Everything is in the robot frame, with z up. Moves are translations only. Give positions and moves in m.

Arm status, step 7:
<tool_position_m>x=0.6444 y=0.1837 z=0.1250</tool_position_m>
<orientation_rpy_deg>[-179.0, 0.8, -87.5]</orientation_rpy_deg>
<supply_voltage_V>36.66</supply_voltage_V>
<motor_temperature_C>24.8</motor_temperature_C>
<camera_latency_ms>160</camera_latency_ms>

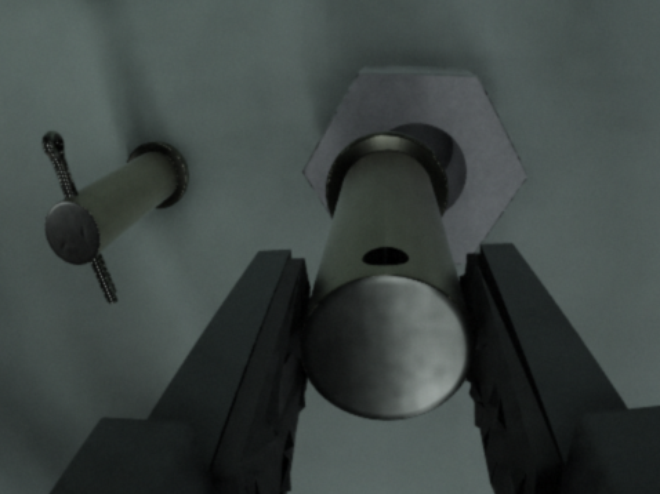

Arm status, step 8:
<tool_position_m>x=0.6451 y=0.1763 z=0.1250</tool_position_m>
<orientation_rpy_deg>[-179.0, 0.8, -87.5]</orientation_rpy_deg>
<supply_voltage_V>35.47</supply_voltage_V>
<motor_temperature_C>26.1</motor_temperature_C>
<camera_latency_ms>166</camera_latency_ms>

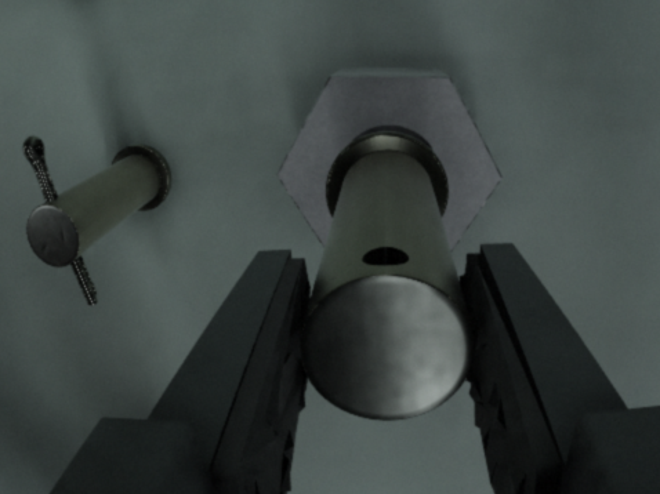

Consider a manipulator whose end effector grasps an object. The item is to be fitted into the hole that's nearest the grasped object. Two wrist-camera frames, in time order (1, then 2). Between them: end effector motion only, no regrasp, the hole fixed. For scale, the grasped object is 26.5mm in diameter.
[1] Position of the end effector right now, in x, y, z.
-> x=0.6451 y=0.1763 z=0.1250

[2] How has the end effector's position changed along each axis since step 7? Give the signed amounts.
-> x=0.0007 y=-0.0074 z=0.0000
